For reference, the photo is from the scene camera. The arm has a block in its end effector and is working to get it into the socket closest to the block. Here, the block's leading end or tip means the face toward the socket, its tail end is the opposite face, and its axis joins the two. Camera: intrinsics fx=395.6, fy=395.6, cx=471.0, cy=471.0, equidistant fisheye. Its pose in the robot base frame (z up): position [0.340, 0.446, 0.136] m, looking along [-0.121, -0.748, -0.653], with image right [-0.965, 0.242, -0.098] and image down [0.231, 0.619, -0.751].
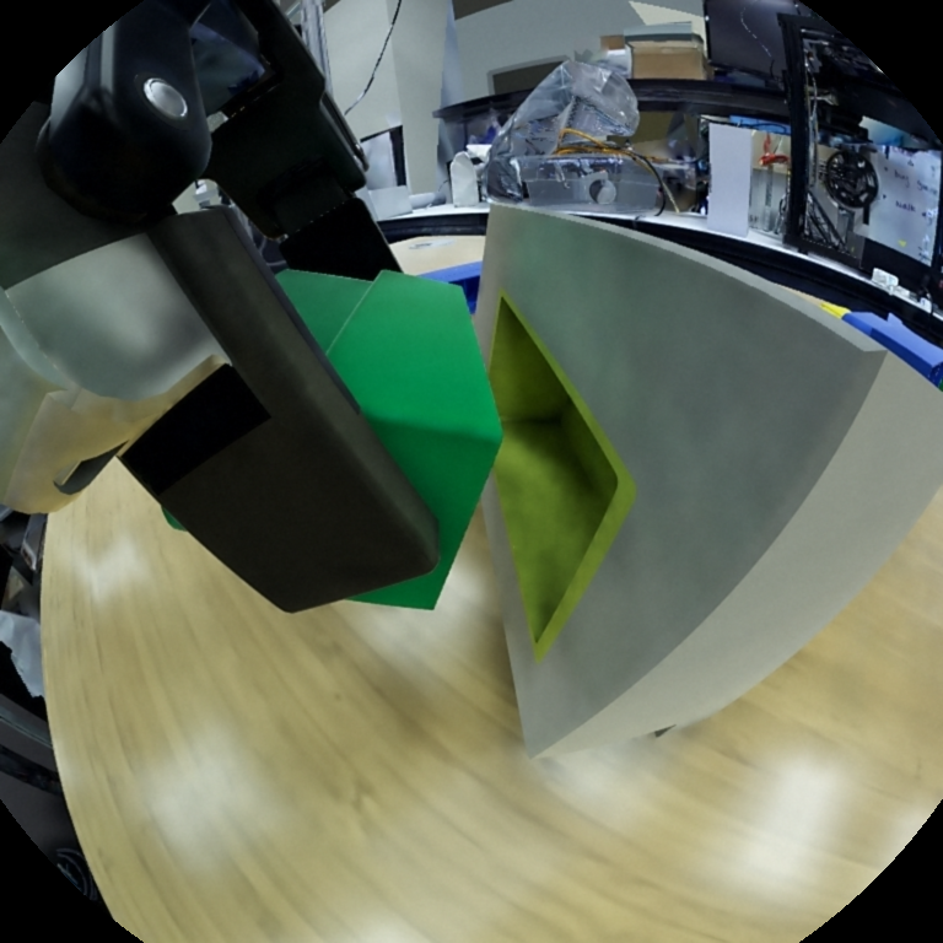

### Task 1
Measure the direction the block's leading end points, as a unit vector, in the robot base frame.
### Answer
[-0.91, 0.16, -0.37]

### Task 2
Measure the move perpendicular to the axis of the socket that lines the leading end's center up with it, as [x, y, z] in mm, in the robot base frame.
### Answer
[1.1, 0.8, -4.3]

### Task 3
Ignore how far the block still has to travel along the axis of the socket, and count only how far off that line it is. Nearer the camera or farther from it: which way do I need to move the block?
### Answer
Farther from it.

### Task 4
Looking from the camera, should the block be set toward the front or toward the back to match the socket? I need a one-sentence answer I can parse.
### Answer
It should be set toward the back.

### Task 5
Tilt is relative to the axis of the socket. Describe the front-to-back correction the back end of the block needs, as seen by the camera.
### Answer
Leaning away from the camera

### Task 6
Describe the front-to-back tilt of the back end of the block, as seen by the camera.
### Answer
Leaning toward the camera

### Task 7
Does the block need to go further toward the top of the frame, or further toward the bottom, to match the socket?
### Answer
Further toward the bottom

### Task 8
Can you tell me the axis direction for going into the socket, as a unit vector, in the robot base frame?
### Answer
[-0.97, 0.13, -0.22]

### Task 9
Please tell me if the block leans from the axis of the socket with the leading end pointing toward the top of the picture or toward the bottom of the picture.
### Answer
Down

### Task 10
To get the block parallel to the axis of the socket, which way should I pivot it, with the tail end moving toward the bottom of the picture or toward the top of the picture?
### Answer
Down

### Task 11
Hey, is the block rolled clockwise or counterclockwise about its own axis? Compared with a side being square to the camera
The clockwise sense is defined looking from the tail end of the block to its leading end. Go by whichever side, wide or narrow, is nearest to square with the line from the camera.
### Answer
Clockwise

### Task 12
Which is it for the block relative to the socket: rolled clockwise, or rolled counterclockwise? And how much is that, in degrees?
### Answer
Counterclockwise, 1°
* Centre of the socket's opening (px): x=518, y=434
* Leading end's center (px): x=449, y=408
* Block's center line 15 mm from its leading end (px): x=366, y=392
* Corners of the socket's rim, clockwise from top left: x=501, y=295, x=620, y=481, x=535, y=645, x=482, y=418
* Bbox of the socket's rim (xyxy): [482, 295, 620, 645]
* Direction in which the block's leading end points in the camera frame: [0.96, 0.16, 0.24]
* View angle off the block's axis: 81°
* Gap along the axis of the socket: 13.2 mm
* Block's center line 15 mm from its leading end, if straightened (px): x=364, y=405
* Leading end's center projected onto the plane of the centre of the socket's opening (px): x=521, y=411
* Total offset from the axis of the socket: 4.5 mm
